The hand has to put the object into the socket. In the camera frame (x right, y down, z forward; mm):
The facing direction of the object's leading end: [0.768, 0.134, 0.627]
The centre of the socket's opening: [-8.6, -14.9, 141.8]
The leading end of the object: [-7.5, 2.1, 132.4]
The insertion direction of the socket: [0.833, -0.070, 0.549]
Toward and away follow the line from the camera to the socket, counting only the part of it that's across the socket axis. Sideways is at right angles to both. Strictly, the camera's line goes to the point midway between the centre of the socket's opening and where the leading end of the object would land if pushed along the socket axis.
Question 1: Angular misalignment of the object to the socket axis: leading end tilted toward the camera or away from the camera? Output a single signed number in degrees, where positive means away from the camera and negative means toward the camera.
5.8
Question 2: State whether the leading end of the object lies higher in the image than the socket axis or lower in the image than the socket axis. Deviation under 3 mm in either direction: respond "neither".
lower
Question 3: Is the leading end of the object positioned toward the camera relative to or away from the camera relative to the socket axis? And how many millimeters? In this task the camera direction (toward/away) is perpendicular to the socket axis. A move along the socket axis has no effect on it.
toward, 9 mm
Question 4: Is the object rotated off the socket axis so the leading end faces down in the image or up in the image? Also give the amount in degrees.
down, 11.7°
